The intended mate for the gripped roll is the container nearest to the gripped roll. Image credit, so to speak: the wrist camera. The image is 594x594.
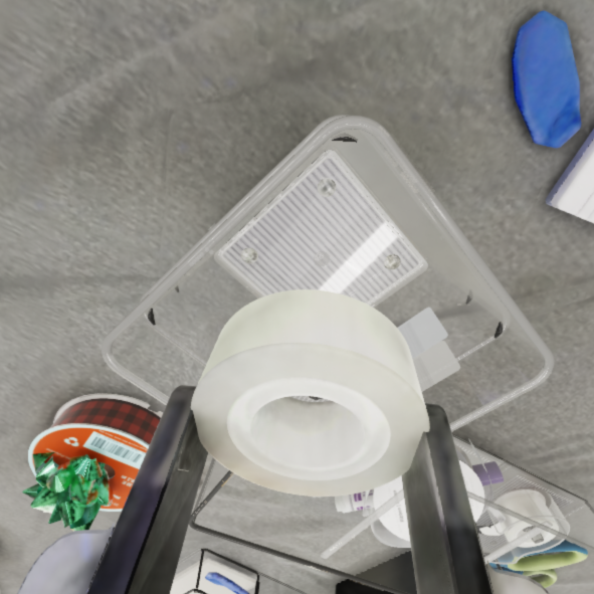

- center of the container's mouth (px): (331, 363)
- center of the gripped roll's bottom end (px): (311, 369)
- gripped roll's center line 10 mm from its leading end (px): (309, 401)
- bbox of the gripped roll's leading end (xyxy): [216, 288, 411, 430]
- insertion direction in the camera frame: [-0.01, -0.42, 0.91]
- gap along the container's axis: 5.5 mm
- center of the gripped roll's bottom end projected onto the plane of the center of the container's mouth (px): (311, 355)
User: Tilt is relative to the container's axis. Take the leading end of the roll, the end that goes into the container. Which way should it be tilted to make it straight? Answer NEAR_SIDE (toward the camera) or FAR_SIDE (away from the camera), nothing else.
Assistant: FAR_SIDE
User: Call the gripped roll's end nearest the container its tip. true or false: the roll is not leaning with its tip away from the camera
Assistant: true
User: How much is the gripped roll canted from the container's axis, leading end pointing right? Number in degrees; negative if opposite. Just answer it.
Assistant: 5
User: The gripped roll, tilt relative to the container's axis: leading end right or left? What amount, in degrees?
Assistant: 5° right
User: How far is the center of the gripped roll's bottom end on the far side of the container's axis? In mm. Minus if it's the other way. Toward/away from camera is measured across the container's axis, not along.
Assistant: -3.3
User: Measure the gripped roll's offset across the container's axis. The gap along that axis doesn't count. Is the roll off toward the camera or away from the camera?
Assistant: toward the camera
